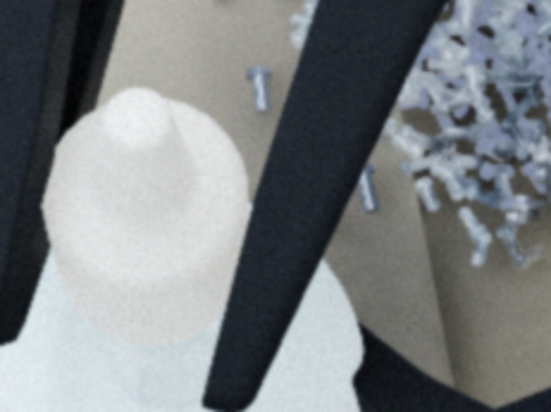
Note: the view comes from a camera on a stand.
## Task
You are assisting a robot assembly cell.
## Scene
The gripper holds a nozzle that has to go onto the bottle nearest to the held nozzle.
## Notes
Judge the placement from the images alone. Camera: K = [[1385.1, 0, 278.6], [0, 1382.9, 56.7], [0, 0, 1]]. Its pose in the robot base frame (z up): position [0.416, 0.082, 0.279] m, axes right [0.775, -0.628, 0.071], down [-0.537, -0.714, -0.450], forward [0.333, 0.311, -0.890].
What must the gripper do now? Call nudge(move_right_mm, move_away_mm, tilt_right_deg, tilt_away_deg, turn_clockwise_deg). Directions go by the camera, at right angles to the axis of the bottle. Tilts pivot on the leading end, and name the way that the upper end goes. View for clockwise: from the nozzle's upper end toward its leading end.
nudge(1.4, -2.0, 0, 6, 0)
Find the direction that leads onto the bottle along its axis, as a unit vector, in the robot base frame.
[0.00, 0.00, -1.00]
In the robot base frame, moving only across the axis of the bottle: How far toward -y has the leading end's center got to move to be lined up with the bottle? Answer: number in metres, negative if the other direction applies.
0.0024
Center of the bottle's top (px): (168, 306)
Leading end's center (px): (152, 251)
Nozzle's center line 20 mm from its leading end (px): (150, 192)
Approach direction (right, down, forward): [-0.07, 0.45, 0.89]
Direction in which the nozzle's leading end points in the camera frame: [-0.08, 0.36, 0.93]
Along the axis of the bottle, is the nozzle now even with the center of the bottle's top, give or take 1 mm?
No
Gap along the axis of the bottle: 0.0107 m
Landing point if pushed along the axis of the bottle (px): (153, 287)
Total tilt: 6°
